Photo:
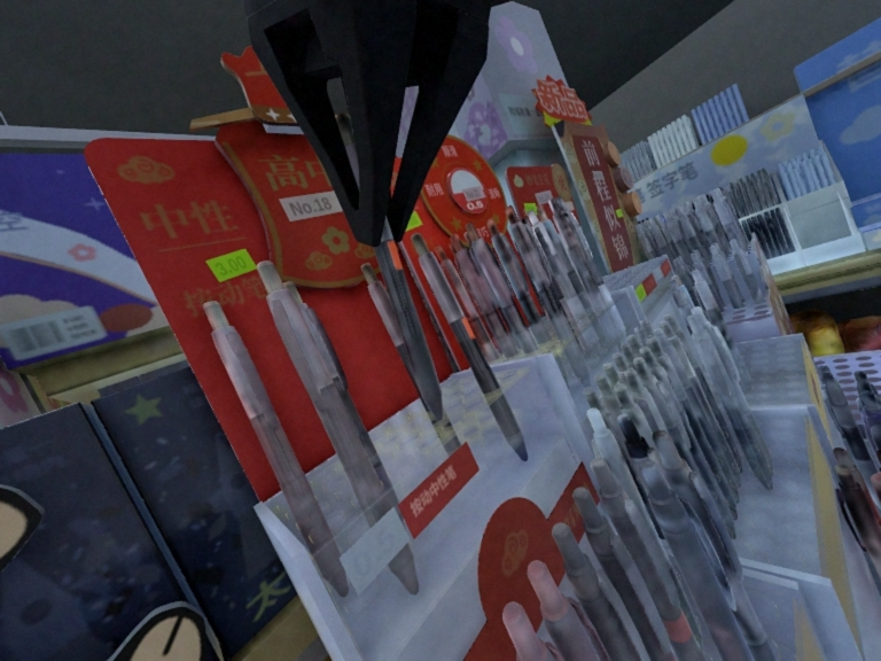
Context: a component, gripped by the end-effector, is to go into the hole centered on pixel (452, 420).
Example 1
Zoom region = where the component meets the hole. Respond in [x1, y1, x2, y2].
[390, 350, 510, 470]
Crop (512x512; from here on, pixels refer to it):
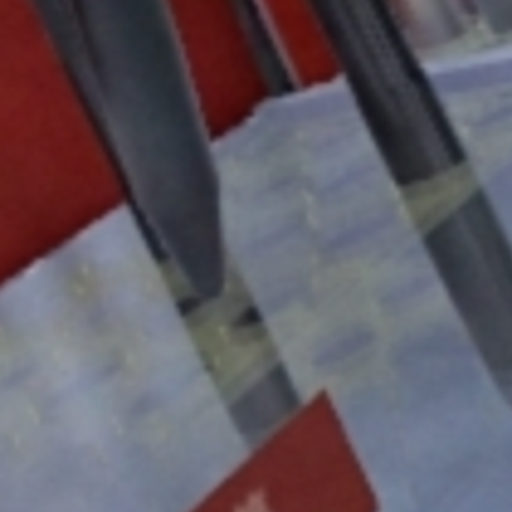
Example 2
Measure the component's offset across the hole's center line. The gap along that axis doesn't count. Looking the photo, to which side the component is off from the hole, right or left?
Left
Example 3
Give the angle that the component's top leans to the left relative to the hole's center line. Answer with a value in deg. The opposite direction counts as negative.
-6
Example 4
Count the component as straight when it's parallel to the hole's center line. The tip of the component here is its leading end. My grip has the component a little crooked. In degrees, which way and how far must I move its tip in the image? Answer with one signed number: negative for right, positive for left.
-6°
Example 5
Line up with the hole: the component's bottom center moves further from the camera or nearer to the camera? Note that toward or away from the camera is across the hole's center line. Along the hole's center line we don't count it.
nearer
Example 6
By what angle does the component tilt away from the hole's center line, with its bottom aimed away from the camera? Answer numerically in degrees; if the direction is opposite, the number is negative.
7
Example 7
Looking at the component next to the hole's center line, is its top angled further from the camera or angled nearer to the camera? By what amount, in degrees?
nearer, 7°
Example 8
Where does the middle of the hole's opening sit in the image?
(266, 300)
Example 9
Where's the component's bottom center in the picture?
(212, 295)
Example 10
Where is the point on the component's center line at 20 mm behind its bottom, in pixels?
(163, 142)
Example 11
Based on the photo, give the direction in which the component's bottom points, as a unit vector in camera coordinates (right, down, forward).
[0.29, 0.94, 0.18]
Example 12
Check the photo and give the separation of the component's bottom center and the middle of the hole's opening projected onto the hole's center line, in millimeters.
3 mm
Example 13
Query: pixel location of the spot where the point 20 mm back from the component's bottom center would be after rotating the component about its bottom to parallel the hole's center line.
(143, 144)
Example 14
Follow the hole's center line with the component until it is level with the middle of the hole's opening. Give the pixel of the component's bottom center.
(221, 314)
